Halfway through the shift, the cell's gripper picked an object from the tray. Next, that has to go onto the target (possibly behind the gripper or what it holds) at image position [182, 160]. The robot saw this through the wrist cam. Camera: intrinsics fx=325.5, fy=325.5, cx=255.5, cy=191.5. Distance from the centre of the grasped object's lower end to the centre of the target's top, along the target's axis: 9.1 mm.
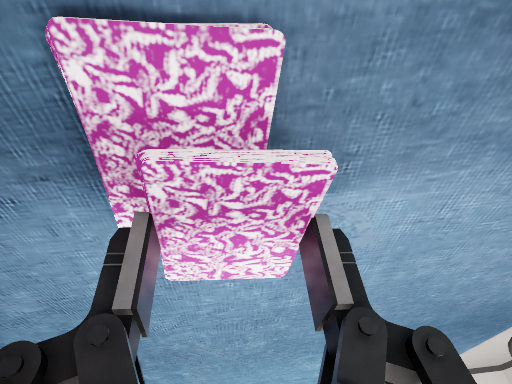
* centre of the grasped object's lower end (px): (233,225)
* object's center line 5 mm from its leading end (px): (233,236)
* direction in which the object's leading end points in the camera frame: [-0.08, -0.80, 0.59]
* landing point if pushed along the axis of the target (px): (232,207)
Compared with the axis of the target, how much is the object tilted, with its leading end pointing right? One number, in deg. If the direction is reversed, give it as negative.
+1
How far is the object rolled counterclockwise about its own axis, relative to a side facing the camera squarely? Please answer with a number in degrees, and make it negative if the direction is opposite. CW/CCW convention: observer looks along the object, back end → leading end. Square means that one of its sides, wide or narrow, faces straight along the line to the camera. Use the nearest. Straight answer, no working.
-4
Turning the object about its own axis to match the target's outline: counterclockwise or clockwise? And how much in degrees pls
0°
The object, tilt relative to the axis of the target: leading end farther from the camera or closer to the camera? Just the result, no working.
closer
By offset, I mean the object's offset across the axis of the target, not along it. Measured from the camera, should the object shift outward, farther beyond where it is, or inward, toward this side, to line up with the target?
Inward
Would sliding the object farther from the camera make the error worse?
Yes
